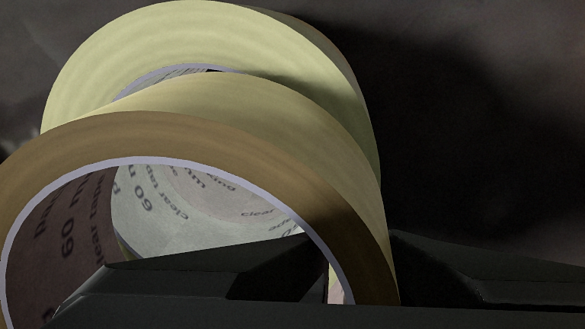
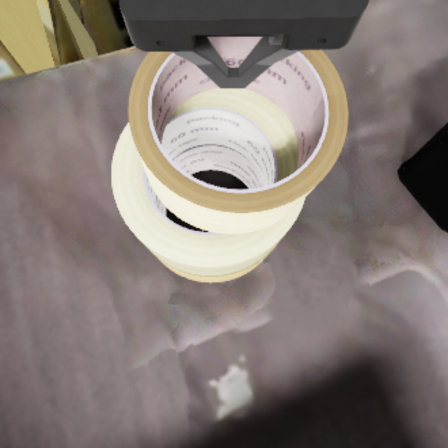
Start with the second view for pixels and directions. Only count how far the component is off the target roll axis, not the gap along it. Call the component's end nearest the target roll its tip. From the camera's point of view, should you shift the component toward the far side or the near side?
The near side
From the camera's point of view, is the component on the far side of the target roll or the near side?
The far side
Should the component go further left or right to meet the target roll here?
left
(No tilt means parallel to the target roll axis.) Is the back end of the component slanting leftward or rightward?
It slants rightward.
